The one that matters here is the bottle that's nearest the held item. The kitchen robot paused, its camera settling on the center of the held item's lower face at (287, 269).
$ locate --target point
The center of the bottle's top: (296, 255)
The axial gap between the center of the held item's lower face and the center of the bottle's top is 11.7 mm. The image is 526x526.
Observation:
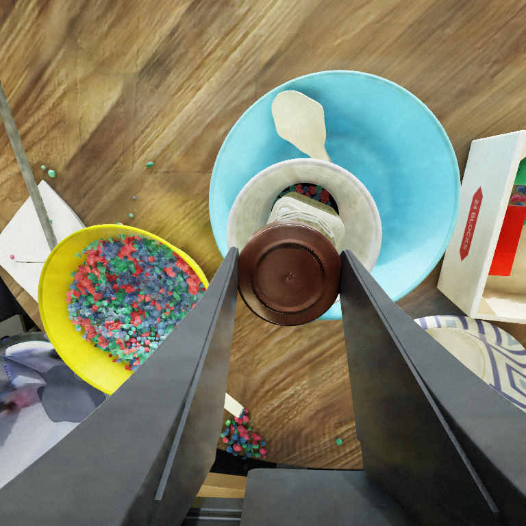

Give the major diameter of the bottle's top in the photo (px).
81
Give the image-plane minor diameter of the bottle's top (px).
77
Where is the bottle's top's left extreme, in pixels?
(257, 247)
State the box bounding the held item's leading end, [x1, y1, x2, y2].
[237, 220, 336, 315]
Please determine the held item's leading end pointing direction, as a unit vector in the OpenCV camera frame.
[0.01, -0.25, 0.97]
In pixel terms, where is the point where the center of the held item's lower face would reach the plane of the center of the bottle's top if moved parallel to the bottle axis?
(289, 262)
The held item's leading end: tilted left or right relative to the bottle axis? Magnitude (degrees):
8 degrees left
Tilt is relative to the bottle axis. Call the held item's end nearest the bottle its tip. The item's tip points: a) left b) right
a
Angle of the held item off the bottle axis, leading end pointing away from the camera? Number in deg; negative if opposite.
3
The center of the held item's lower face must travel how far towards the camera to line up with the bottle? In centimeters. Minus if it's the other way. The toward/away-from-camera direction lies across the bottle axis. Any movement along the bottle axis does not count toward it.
0.43
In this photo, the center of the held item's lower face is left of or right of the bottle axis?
Left
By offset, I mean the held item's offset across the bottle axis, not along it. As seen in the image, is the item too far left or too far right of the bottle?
Too far left
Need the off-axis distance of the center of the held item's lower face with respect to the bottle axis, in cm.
0.52
